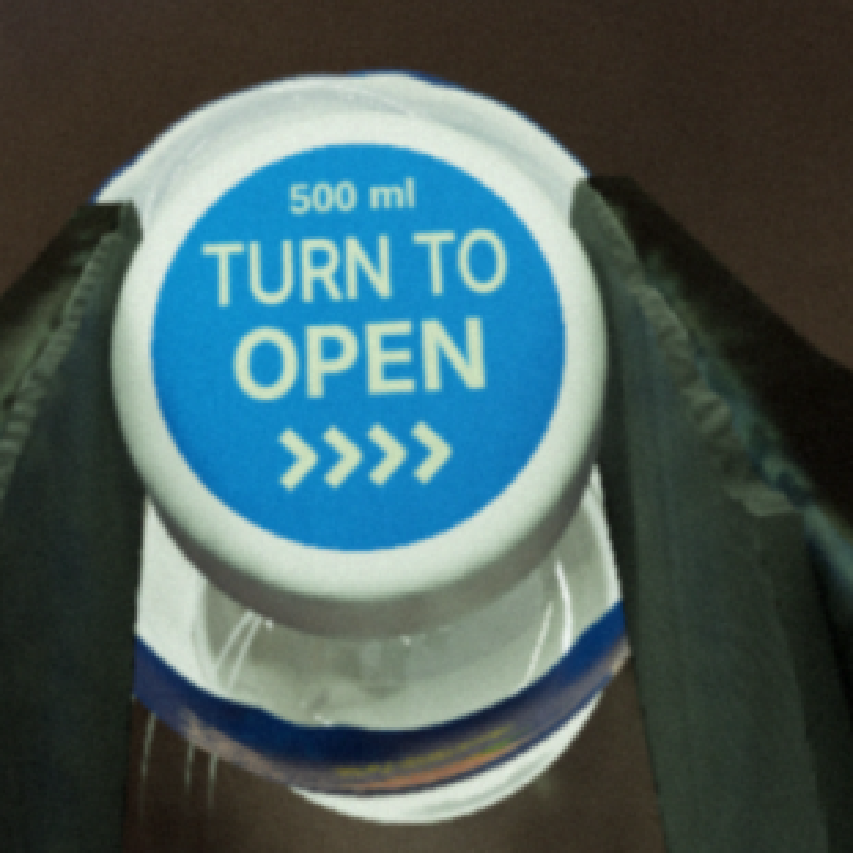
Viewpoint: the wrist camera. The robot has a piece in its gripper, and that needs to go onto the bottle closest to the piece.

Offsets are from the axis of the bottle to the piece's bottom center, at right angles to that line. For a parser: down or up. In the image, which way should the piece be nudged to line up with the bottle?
up
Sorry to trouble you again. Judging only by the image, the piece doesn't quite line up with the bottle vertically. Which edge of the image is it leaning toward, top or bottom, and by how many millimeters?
Bottom, 10.8 mm
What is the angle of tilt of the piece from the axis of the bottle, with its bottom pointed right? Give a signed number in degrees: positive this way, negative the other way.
-1
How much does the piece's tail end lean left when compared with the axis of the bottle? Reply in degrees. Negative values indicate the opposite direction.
-1
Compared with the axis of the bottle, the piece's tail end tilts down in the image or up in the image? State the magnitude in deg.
0°
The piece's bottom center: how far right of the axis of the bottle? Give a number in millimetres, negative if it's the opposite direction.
3.6
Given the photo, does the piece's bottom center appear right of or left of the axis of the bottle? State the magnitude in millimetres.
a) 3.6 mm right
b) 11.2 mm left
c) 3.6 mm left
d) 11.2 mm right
a
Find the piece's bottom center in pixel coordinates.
(366, 396)
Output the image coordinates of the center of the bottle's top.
(314, 244)
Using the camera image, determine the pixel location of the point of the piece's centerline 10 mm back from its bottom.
(360, 359)
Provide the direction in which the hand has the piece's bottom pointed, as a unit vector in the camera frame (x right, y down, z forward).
[0.04, 0.42, 0.91]
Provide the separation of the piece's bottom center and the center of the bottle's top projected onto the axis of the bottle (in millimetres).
1.3 mm
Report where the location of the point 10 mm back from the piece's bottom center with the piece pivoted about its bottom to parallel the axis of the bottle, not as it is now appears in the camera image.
(357, 360)
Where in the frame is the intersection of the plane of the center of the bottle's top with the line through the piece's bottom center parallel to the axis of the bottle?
(367, 400)
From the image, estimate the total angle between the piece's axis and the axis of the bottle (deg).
1°
